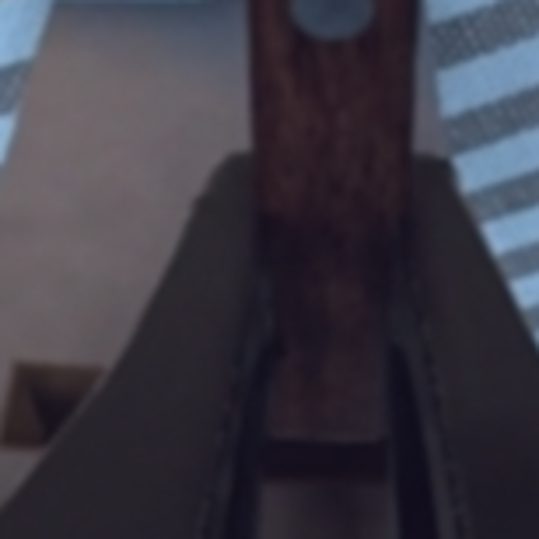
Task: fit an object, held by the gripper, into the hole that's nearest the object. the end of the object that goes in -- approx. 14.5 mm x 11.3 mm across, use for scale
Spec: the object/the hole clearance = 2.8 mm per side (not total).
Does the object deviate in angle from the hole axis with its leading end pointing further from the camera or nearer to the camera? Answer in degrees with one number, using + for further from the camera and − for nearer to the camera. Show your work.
If it were straight, the object would be seen about 30° from end-on
It's seen about 30° from end-on
Its rear end leans 30 - 30 = 0°
Final answer: 0

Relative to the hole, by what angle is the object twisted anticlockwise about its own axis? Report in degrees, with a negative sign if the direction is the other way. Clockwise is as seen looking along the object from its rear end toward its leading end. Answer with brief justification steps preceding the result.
Across its leading end, its midline runs from (264, 402) to (392, 407)
Matched to the hole, that would run from (264, 405) to (392, 404)
So it's rolled about 3° clockwise
Final answer: -3

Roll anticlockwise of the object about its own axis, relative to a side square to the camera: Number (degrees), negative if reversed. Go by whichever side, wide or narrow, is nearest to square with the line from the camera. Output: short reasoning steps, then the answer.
Across its leading end, its midline runs from (264, 402) to (392, 407)
Square to the camera, that would run from (264, 404) to (392, 405)
So it's rolled about 2° clockwise
Final answer: -2

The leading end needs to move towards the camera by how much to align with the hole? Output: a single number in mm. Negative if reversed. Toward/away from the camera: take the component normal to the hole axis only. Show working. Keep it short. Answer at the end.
Leading end at (328, 405), hole at (330, 417)
Gap along the axis ≈ 7.4 mm
Pushed straight in, it lands at (328, 436)
Its miss has a component of 19.4 px nearer to the camera
Scale that way ≈ 7.09 px/mm
Offset = 19.4 / 7.09 = 2.7 mm
Final answer: -2.7

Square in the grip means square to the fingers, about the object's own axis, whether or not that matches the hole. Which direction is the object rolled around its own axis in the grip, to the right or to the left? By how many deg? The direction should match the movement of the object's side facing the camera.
2 degrees left

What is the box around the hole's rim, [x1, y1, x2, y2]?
[239, 356, 422, 478]

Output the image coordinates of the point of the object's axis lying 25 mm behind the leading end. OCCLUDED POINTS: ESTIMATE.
(331, 276)

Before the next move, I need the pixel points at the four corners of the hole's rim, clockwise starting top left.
(246, 359), (414, 356), (422, 475), (239, 478)

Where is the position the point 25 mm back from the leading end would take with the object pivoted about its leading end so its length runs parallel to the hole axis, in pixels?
(326, 276)

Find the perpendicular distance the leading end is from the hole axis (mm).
2.7

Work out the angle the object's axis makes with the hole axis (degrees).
1
